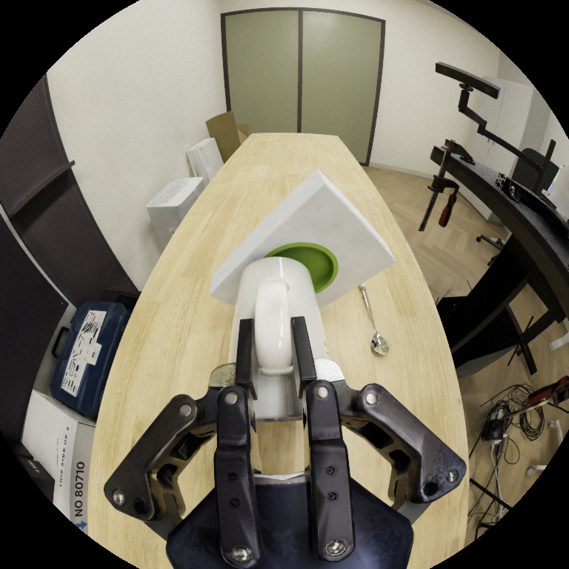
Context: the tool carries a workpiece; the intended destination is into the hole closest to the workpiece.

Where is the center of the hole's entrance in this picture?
(298, 274)
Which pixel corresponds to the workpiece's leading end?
(275, 280)
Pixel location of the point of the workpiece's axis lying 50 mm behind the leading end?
(277, 326)
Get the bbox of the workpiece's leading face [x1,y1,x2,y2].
[240, 255, 309, 299]
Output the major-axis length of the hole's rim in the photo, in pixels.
73 px
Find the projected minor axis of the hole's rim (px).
49 px
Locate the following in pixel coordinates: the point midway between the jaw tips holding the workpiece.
(273, 329)
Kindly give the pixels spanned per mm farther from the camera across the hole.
0.7
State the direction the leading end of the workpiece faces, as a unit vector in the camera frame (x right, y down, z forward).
[-0.06, -0.80, 0.60]
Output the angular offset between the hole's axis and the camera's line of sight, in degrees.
48 degrees
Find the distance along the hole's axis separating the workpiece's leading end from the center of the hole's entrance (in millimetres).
2.2 mm
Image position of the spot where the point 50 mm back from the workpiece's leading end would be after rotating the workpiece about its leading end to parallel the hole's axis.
(278, 325)
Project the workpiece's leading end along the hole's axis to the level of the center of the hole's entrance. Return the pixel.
(275, 278)
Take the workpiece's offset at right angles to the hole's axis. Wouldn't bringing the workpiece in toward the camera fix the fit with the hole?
Yes
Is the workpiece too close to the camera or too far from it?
Too far
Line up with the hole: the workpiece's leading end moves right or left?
right
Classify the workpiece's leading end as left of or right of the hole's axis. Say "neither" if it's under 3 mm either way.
left
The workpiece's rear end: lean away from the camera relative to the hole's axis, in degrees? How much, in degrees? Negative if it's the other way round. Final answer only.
2
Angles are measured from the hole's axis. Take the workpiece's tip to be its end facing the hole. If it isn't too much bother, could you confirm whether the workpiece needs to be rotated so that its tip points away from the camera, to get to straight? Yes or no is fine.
Yes
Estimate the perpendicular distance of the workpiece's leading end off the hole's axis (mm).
22.6 mm
